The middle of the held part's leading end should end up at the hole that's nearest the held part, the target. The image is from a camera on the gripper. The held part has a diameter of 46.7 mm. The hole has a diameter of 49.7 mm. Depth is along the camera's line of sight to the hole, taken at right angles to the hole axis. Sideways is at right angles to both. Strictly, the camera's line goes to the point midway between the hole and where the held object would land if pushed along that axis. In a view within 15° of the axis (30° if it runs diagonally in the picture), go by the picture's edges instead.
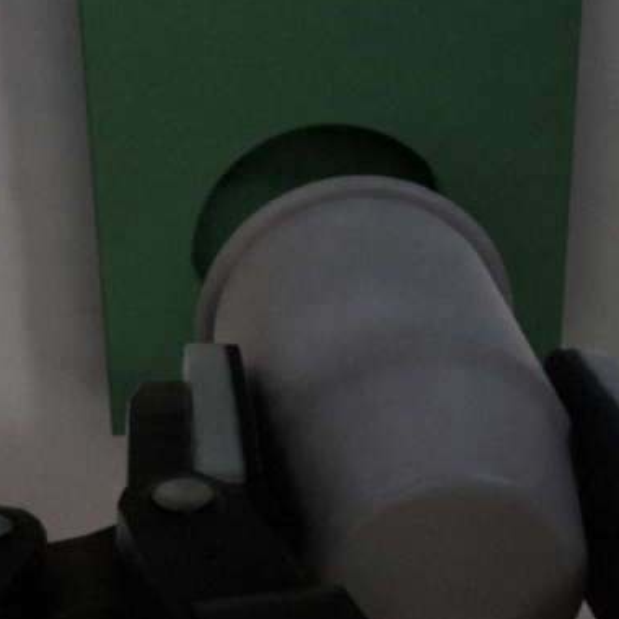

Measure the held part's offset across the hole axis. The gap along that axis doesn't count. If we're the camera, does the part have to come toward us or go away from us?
away from us
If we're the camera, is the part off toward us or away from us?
toward us
